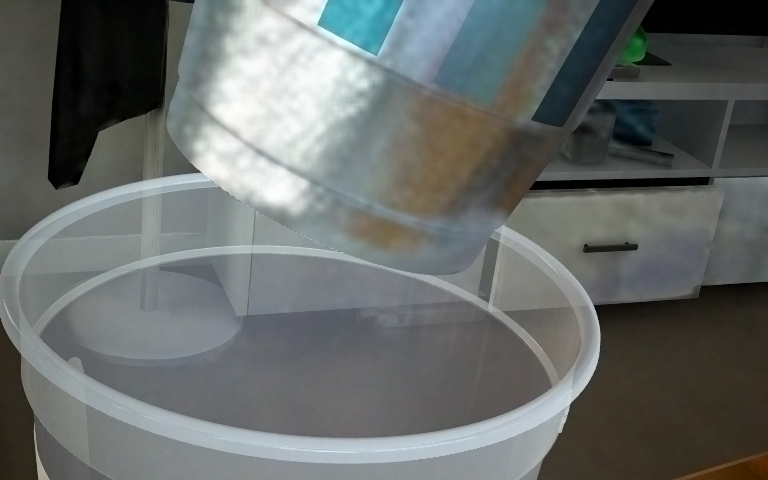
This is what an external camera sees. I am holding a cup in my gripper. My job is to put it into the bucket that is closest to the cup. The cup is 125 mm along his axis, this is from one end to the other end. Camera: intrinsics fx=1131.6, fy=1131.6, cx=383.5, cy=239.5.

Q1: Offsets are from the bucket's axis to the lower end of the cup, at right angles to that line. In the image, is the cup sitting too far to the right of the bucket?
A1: Yes

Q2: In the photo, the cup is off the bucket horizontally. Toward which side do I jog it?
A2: The left side

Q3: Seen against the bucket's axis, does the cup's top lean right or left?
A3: Right

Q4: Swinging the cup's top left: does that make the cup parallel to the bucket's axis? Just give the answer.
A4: Yes

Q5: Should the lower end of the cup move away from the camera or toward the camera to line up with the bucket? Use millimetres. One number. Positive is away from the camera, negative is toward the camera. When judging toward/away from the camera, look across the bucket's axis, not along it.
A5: -0.9

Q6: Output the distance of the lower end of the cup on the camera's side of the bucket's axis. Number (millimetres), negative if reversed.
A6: -0.9

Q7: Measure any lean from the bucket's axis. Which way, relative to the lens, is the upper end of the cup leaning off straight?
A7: Away from the lens

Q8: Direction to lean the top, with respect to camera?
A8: Toward the camera.
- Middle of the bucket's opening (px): [307, 276]
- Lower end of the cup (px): [322, 189]
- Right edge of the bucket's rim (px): [582, 304]
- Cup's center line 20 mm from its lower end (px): [365, 95]
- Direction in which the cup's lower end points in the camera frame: [-0.41, 0.86, 0.29]
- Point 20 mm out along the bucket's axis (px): [317, 182]
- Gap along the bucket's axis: 18.3 mm
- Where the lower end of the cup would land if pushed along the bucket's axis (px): [313, 275]
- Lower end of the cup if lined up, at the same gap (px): [316, 190]
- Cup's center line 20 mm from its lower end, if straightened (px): [333, 88]
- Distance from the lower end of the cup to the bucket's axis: 1.5 mm
